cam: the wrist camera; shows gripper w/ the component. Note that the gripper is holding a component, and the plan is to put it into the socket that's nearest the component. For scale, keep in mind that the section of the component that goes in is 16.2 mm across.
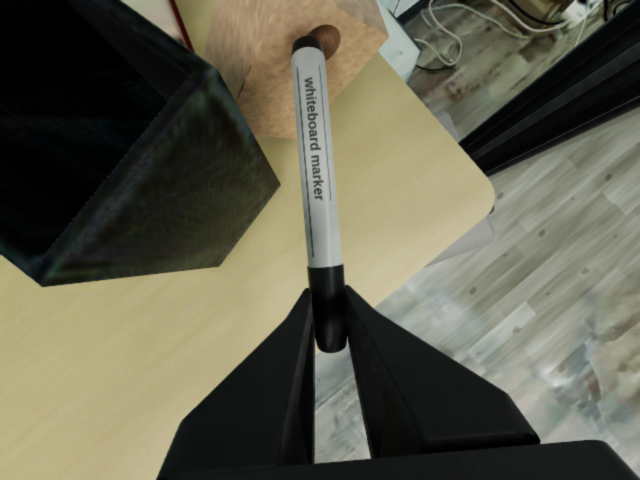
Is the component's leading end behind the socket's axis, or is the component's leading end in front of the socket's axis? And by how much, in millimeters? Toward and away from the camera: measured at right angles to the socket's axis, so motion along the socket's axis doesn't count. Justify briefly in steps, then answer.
Leading end at (306, 47), socket at (320, 45)
Gap along the axis ≈ 4.3 mm
Pushed straight in, it lands at (304, 39)
Its miss has a component of 14.1 px toward the viewer
Scale that way ≈ 1.75 px/mm
Offset = 14.1 / 1.75 = 8.1 mm
Answer: 8.1 mm in front

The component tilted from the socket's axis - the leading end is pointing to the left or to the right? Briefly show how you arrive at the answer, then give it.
Leading end at (306, 47)
50 mm back along its center line: (315, 152)
If it were straight, that would be at (339, 144)
The difference has a component of 25.1 px to the left
At about 2.16 px/mm, that's 25.1 / 2.16 = 11.6 mm
Its rear end leans asin(11.6 / 50) = 13° that way, so its leading end points to the right
Answer: right

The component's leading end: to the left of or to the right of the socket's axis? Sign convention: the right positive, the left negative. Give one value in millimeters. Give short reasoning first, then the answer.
Leading end at (306, 47), socket at (320, 45)
Gap along the axis ≈ 4.3 mm
Pushed straight in, it lands at (304, 39)
Its miss has a component of 14.1 px to the left
Scale that way ≈ 2.14 px/mm
Offset = 14.1 / 2.14 = 6.6 mm
Answer: -6.6

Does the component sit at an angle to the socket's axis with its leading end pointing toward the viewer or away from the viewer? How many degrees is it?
0°

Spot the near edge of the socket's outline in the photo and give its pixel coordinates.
(315, 27)

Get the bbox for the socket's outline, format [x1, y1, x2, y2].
[301, 24, 340, 63]

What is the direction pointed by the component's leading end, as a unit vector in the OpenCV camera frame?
[-0.08, -1.00, 0.00]

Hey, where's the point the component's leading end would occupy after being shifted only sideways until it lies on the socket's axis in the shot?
(323, 53)
